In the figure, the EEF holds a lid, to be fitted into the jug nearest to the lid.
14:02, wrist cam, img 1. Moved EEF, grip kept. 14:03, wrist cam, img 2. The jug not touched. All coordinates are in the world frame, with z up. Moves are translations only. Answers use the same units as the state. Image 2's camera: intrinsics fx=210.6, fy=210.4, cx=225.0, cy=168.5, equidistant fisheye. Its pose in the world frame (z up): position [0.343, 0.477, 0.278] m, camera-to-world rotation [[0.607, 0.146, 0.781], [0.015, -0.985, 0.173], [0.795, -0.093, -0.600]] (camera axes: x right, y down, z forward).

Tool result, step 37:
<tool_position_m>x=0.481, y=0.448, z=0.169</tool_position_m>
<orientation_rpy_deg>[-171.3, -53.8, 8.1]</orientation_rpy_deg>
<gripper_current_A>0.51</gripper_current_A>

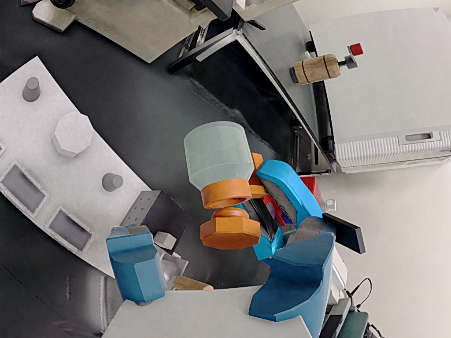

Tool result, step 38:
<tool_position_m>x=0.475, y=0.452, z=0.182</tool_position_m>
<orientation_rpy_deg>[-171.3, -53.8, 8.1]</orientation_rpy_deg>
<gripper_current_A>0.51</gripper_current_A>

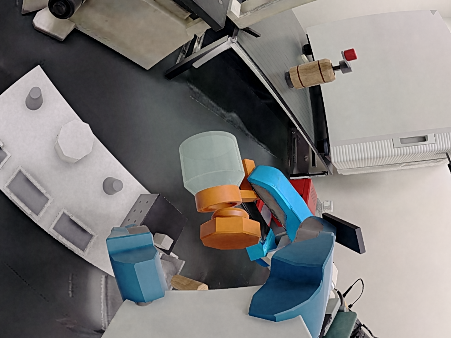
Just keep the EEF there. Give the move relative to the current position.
x=0.000, y=0.000, z=0.000
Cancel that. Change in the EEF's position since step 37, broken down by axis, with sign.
x=-0.006, y=0.004, z=0.013
